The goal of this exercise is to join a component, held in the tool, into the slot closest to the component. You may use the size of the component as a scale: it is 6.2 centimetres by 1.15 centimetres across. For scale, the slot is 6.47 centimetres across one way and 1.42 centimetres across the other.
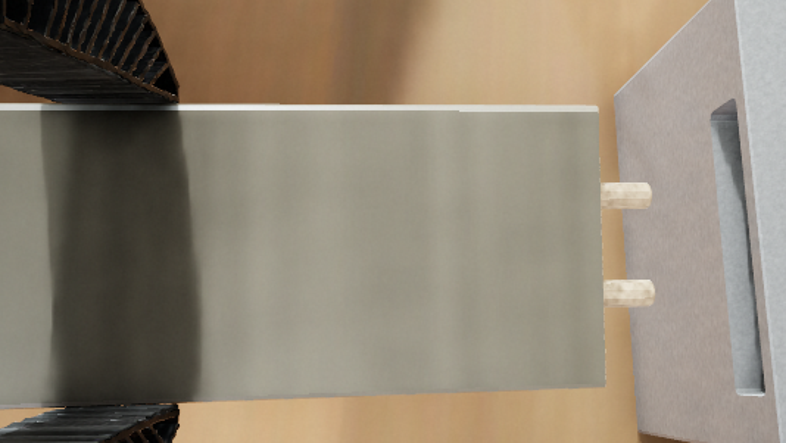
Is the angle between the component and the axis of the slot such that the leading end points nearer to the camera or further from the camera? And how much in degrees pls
0°
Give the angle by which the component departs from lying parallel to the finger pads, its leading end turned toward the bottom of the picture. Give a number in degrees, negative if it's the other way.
0
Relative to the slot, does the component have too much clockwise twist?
Yes.
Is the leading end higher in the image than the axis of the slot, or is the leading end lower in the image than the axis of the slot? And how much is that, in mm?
higher, 0.5 mm
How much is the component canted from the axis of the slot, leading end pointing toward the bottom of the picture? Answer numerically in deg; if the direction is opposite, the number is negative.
0
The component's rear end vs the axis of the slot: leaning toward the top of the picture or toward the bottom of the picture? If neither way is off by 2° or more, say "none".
none
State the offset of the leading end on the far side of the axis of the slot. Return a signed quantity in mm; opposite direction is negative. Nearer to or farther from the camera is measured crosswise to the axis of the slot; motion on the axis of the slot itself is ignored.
7.1
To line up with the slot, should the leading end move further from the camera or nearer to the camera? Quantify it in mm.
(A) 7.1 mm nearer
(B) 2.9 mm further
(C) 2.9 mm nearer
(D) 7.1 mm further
A
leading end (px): [650, 244]
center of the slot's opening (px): [735, 245]
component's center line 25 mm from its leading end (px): [542, 245]
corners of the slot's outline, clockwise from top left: [709, 113], [735, 95], [765, 396], [735, 394]
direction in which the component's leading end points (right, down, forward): [0.99, -0.01, 0.12]
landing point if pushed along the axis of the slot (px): [721, 243]
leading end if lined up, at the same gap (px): [661, 246]
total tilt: 1°
